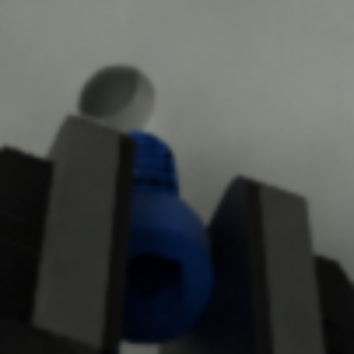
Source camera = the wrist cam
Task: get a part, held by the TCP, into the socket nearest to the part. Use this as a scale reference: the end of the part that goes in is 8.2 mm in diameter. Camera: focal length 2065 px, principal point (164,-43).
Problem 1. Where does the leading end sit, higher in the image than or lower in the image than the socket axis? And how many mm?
1.7 mm lower
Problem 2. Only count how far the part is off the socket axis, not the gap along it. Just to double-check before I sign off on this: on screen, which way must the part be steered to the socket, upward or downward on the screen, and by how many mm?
Upward, 1.7 mm
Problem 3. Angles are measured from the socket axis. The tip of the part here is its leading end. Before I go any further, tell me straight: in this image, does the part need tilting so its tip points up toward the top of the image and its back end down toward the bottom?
No
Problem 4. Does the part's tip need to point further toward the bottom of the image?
Yes
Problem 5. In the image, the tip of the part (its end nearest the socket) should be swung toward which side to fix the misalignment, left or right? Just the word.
left
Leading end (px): (136,164)
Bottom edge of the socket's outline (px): (117,140)
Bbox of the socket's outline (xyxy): [79, 66, 155, 140]
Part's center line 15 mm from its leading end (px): (142,225)
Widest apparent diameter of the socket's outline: 77 px
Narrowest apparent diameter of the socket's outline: 72 px
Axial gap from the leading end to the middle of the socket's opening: 16.7 mm
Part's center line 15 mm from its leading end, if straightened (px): (169,211)
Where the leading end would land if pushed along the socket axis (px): (105,118)
